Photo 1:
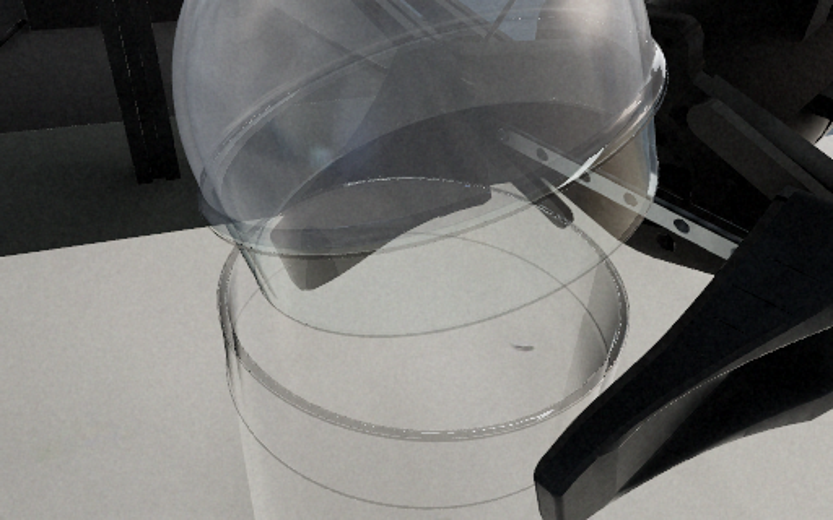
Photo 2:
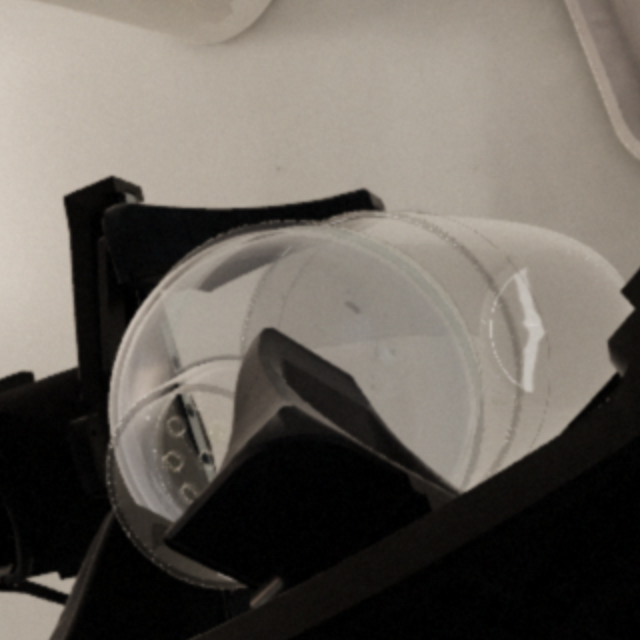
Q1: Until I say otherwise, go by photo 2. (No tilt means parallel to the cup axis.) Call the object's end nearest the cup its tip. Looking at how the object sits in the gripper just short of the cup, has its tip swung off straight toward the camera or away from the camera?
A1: Its tip has swung 16° away from the camera.
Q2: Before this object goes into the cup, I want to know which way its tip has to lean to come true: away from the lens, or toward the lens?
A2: Toward the lens
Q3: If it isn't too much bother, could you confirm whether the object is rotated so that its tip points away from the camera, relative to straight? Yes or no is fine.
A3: Yes
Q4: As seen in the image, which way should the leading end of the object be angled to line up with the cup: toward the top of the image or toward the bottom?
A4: bottom
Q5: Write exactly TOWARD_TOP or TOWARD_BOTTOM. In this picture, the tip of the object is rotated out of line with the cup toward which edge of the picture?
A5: TOWARD_TOP
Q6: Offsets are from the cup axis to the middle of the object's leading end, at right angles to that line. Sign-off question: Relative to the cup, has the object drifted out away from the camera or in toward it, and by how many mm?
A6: Out away from the camera, 4.1 mm
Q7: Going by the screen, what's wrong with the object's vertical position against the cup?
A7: It's low
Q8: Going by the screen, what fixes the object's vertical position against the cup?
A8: Bring it higher
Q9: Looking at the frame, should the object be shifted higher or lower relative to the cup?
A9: Higher
